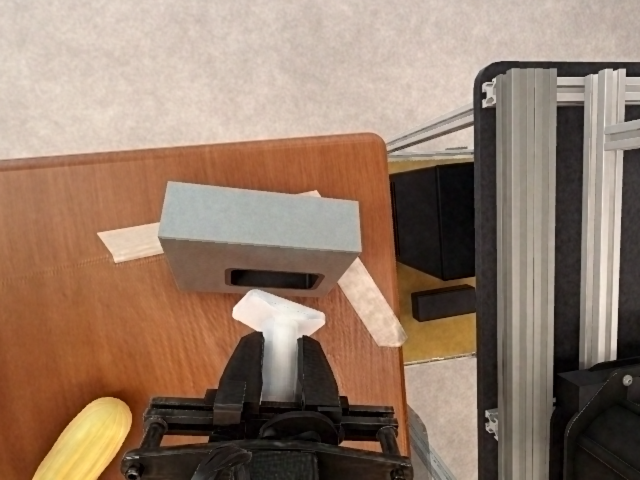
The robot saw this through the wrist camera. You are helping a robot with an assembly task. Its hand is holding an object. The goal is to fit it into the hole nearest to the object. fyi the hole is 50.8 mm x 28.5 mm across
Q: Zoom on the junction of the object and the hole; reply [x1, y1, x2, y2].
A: [180, 260, 380, 460]
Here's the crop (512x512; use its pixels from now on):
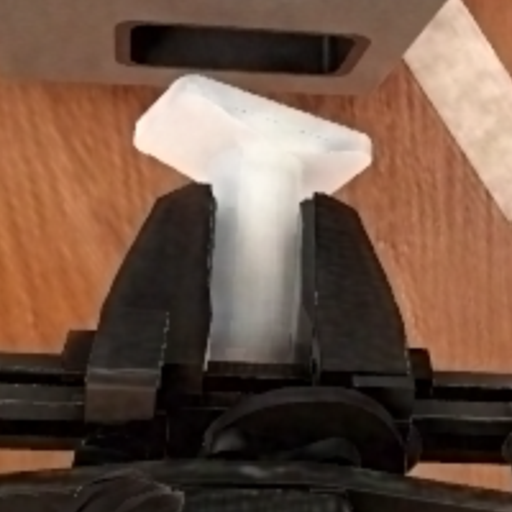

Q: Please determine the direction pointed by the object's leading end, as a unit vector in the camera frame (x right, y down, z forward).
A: [-0.03, -0.73, 0.68]

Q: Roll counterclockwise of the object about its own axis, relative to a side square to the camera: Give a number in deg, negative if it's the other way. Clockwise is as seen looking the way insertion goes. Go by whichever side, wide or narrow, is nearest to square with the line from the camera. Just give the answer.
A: -29

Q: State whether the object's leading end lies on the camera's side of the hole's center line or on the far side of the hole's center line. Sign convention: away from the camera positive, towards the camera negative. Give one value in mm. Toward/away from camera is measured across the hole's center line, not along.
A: -7.0

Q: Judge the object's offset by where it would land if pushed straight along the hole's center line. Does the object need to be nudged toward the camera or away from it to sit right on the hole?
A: Away from it

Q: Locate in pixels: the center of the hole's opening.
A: (240, 51)

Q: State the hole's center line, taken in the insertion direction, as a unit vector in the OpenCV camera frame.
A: [-0.01, -0.90, 0.43]

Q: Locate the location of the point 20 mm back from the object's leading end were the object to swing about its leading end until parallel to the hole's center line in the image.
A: (253, 225)

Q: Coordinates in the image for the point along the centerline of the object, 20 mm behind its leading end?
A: (252, 216)

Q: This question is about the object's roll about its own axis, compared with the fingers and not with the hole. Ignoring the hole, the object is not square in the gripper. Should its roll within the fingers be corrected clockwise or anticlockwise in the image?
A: Anticlockwise

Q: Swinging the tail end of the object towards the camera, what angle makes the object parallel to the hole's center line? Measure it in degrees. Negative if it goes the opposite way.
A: -18

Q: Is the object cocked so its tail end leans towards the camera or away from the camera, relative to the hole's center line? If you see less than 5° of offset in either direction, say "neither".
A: towards

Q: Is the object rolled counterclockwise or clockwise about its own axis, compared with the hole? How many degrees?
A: 23° clockwise

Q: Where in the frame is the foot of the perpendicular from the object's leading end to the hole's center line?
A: (237, 139)

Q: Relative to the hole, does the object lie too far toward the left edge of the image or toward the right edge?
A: It lies too far toward the right edge.

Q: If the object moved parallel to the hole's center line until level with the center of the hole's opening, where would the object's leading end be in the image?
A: (259, 41)
